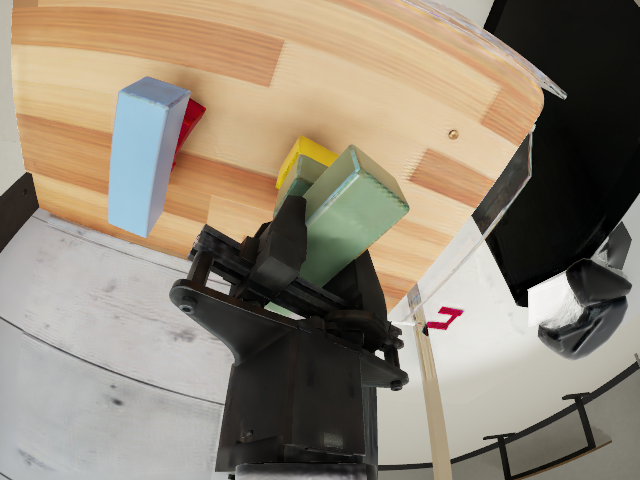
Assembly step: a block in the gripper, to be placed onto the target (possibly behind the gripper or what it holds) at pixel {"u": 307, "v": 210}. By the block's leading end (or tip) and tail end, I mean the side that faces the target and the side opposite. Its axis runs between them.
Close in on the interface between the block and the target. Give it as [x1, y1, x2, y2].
[200, 120, 450, 370]
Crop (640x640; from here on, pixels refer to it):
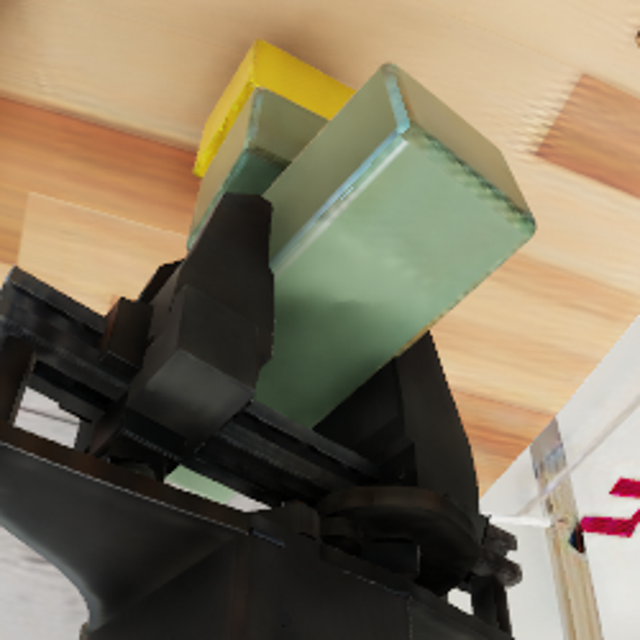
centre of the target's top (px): (276, 230)
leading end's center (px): (296, 260)
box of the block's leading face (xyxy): [119, 54, 503, 415]
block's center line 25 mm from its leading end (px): (300, 341)
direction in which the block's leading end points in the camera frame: [-0.04, -0.61, 0.79]
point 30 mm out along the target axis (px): (267, 331)
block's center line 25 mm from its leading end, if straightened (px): (292, 348)
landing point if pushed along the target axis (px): (297, 243)
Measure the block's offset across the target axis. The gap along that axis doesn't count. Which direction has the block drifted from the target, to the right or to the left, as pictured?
It has drifted to the right.
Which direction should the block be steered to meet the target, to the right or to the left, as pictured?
It should be steered to the left.
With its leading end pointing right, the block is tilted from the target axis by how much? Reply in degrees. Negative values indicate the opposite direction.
-3
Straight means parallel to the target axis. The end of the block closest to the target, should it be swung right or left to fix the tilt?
It should be swung right.
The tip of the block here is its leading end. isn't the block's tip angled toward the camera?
no
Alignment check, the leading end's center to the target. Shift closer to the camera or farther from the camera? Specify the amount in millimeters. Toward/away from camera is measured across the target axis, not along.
closer, 2.9 mm
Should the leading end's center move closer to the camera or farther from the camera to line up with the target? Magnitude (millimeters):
closer, 2.9 mm
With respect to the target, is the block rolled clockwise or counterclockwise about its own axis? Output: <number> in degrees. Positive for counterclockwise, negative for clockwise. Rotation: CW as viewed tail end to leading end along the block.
-14
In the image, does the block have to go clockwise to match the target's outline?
No.
